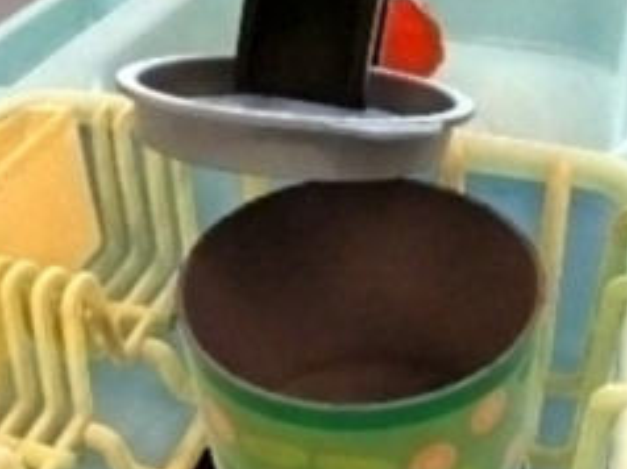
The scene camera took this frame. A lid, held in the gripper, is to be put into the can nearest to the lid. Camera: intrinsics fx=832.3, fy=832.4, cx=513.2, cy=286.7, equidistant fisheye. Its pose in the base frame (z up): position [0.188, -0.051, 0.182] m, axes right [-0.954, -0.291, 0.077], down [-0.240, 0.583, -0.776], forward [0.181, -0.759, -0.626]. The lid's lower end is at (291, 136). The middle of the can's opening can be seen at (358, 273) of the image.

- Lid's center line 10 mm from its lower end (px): (296, 82)
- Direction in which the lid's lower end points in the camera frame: [-0.17, 0.92, 0.36]
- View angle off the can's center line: 52 degrees
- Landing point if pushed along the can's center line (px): (296, 200)
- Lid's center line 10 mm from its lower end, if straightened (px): (287, 87)
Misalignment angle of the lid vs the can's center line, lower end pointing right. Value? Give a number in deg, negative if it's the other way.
-9
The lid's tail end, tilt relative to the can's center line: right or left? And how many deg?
Right, 9 degrees
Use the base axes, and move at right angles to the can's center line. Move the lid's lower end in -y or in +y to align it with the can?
+y
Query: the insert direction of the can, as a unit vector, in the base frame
[0.00, 0.00, -1.00]
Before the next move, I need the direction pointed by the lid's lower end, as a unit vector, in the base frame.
[0.00, 0.31, -0.95]
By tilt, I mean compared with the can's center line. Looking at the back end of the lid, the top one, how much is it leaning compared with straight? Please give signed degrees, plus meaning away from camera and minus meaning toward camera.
+15°
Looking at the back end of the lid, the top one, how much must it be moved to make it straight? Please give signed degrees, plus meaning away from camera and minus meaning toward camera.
-15°
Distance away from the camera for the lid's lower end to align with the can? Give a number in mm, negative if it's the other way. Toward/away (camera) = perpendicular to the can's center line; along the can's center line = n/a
-24.2
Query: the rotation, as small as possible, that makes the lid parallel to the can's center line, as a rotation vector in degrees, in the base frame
[-18, 0, 0]
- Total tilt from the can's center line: 18 degrees
